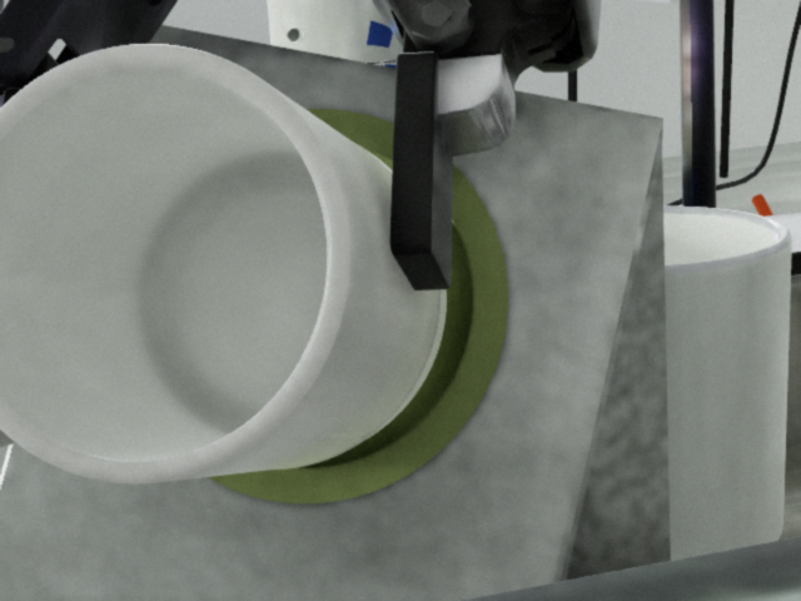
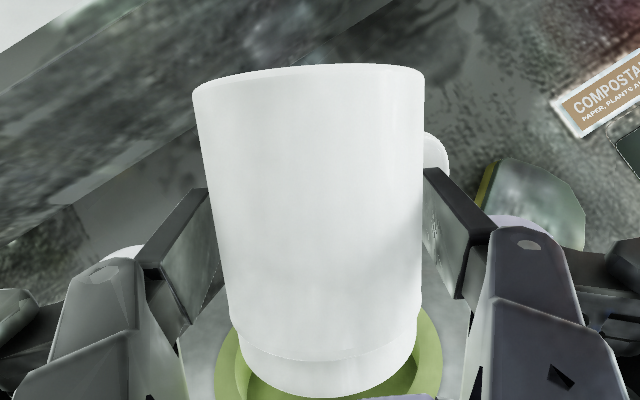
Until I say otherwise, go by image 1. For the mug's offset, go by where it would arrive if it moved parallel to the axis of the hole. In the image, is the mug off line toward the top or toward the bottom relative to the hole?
Toward the bottom
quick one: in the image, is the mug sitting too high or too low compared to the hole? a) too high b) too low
b
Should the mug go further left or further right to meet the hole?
right
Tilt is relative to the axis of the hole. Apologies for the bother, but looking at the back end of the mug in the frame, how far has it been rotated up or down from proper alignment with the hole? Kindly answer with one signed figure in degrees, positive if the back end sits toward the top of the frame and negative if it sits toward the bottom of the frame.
-6°
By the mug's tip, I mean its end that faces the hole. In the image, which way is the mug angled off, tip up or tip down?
Tip up
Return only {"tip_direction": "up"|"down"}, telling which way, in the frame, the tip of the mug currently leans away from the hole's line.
{"tip_direction": "up"}
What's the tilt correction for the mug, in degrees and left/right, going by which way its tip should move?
4° left
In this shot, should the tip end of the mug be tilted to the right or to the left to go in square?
It should be tilted to the left.
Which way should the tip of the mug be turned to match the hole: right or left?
Left
